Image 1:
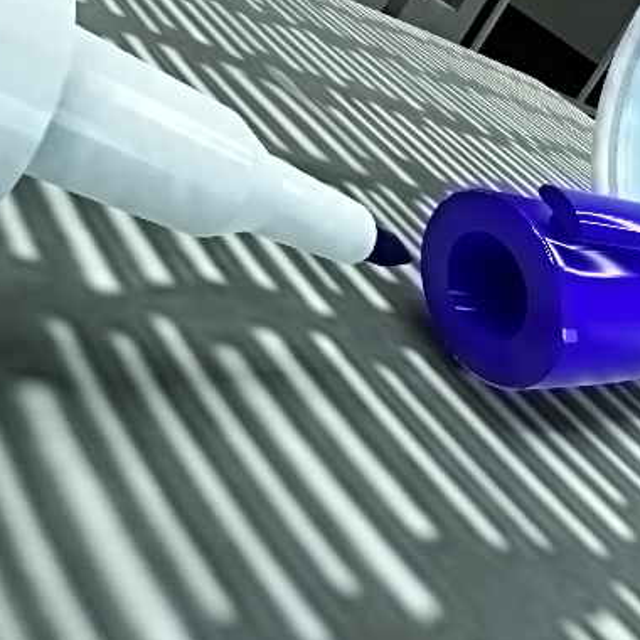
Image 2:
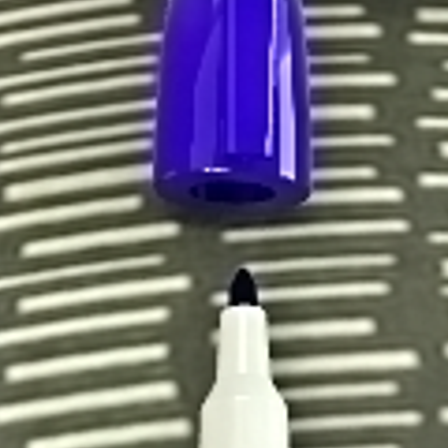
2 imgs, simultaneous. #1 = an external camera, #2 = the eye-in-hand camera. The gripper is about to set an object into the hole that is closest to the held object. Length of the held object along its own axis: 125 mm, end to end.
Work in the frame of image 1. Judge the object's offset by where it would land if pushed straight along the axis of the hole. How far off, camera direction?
3.0 mm too close to the camera.
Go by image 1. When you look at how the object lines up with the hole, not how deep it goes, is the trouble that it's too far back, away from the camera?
No
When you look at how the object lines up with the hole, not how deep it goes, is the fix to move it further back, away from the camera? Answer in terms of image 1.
Yes
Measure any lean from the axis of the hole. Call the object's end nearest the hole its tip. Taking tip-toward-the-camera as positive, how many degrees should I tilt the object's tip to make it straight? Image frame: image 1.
8 degrees
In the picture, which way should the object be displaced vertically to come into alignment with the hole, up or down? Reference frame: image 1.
Down
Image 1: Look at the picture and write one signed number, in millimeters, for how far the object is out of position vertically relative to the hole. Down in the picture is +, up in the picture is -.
-1.8 mm
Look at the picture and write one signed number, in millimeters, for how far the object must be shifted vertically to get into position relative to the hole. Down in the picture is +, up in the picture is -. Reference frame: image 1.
+1.8 mm
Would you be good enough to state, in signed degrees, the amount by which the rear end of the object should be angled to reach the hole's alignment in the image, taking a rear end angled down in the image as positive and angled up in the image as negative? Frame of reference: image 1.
+11°
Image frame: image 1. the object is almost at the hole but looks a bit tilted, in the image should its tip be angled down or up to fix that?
its tip should be angled up.
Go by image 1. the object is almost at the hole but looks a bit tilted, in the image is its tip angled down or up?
its tip is angled down.
